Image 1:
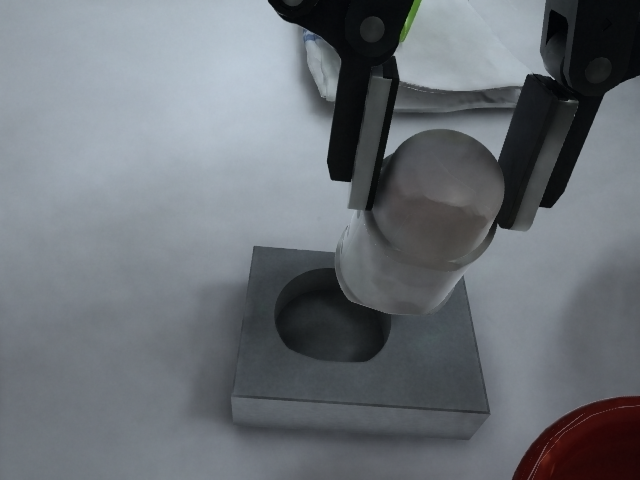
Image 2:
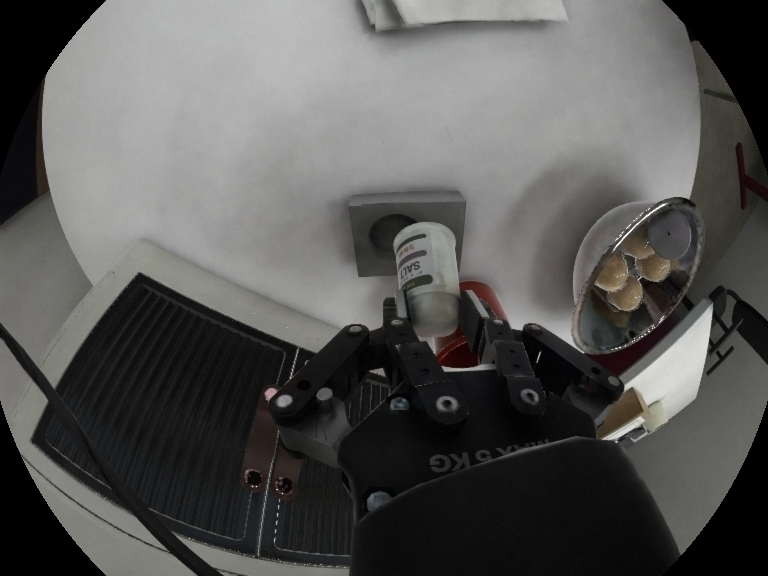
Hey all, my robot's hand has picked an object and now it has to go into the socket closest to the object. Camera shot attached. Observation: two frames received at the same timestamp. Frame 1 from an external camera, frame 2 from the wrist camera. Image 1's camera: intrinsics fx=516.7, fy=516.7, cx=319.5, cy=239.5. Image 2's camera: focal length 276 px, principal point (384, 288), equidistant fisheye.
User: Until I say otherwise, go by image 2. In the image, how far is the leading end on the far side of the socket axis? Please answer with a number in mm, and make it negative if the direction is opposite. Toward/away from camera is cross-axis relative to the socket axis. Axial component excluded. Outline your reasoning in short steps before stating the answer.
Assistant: Image 2: leading end at (424, 243), socket at (395, 239)
Image 1: leading end at (394, 264), socket at (333, 314)
Let g be the gap along the axis, d the offset away from image 2's camera, and s the offset to the right in image 2
s ≈ 21.0 mm
In image 2 it looks 3.5 mm out along the axis: 0.48 g + 0.87 d - 0.09 s = 3.5
In image 1 it looks 22.3 mm out along the axis: 0.55 g - 0.8 d + 0.23 s = 22.3
Solving: g = 22.6 mm, d = -6.3 mm
Answer: -6.3
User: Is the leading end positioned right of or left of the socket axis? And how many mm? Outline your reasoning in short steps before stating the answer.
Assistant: Leading end at (424, 243), socket at (395, 239)
Gap along the axis ≈ 22.6 mm
Pushed straight in, it lands at (420, 229)
Its miss has a component of 26.5 px right
Scale that way ≈ 1.26 px/mm
Offset = 26.5 / 1.26 = 21.0 mm
Answer: Right, 21.0 mm
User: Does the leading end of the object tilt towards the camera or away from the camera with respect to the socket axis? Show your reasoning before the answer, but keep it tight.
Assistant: Leading end at (424, 243)
50 mm back along its center line: (432, 305)
If it were straight, that would be at (434, 286)
The difference has a component of 21.8 px away from the camera
At about 1.27 px/mm, that's 21.8 / 1.27 = 17.2 mm
Its tail end leans asin(17.2 / 50) = 20° that way, so its leading end points towards the camera
Answer: Towards
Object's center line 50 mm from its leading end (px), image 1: (432, 208)
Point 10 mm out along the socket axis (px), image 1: (336, 299)
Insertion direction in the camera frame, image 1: [-0.09, 0.66, 0.75]
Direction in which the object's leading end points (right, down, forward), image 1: [-0.08, 0.36, 0.93]
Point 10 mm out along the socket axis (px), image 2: (396, 246)
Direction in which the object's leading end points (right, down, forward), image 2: [-0.02, -0.86, 0.52]
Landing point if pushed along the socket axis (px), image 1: (383, 299)
